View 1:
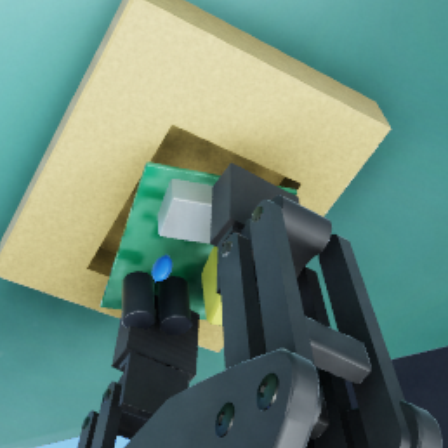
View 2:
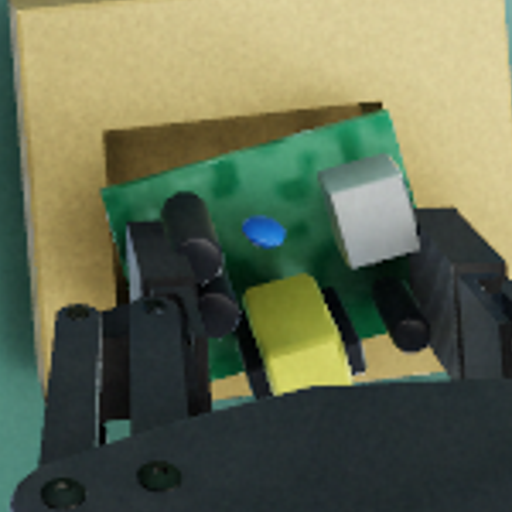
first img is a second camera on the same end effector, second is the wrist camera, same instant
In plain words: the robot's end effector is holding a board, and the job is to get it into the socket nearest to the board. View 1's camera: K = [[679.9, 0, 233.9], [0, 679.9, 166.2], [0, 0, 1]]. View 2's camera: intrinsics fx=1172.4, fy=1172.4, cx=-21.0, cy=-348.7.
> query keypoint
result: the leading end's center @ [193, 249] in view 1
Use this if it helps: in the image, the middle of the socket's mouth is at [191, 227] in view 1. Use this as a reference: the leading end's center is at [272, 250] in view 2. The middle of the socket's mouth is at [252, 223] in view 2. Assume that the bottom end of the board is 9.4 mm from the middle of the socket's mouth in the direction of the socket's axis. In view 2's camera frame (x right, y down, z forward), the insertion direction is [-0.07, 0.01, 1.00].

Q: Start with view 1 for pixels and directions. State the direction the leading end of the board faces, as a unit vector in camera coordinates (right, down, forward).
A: [-0.12, -0.62, 0.78]

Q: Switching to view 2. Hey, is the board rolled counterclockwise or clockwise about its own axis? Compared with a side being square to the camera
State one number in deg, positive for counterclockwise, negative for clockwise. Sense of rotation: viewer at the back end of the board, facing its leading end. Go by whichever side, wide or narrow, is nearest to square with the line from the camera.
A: -6

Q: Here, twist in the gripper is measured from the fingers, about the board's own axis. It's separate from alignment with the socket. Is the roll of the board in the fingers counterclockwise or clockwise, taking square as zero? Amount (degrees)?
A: Counterclockwise, 13°

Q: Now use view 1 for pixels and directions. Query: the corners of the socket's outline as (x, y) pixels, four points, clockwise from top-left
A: [172, 124], [301, 184], [207, 312], [86, 268]

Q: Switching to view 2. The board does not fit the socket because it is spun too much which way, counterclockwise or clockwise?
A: counterclockwise

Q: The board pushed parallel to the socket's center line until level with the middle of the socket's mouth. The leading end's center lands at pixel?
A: [254, 223]

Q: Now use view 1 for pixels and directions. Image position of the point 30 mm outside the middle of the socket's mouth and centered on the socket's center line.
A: [196, 309]

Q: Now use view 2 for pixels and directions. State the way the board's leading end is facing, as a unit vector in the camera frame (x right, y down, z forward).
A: [0.01, -0.08, 1.00]

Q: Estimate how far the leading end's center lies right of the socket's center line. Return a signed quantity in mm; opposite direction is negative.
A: 0

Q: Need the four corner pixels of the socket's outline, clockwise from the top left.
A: [102, 130], [382, 100], [399, 314], [119, 348]

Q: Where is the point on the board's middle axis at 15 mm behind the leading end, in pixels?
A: [296, 309]

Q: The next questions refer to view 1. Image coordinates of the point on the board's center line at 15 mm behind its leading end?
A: [198, 296]

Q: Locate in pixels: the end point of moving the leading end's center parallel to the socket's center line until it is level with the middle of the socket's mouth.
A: [192, 226]

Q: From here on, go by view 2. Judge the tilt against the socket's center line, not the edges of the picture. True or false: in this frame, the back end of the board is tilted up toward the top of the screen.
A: False

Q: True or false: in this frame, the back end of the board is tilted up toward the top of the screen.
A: False

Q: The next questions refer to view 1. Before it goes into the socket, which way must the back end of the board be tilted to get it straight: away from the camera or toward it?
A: The back end must be tilted 7° toward the camera.
